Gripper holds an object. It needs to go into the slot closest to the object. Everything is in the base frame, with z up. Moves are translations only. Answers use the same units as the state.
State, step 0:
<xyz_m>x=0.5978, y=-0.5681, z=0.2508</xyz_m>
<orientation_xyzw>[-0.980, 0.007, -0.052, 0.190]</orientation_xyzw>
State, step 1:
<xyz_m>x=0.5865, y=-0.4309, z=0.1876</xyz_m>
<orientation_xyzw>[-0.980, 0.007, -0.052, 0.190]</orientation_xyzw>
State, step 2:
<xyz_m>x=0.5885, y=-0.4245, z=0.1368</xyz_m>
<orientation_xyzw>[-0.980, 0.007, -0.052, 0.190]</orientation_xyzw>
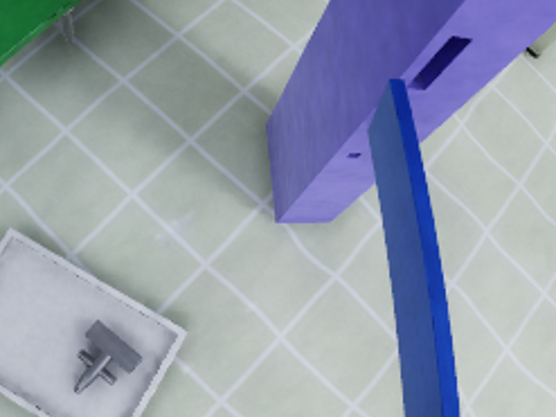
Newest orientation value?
[-0.980, 0.007, -0.052, 0.190]
